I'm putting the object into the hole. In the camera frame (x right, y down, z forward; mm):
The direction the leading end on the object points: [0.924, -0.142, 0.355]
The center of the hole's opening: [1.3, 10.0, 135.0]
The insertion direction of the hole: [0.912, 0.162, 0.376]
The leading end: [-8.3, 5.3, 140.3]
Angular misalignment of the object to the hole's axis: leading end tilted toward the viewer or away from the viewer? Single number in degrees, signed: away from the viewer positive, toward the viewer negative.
-1.4
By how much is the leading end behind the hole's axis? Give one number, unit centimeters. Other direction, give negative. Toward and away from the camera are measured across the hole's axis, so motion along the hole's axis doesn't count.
0.86
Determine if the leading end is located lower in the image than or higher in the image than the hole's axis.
Higher
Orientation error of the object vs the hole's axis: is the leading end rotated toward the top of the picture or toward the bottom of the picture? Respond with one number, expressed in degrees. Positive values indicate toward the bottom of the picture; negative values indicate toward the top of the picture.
-17.5
